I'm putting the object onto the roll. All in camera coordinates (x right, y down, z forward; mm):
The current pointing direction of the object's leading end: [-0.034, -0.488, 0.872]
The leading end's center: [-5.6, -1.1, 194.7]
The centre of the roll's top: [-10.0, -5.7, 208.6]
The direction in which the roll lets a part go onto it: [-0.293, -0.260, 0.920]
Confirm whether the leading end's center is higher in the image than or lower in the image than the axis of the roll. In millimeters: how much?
Lower, 0.6 mm

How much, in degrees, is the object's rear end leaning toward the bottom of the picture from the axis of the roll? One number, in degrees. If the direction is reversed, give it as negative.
13

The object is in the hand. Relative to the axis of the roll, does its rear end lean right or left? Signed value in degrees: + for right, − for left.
-15
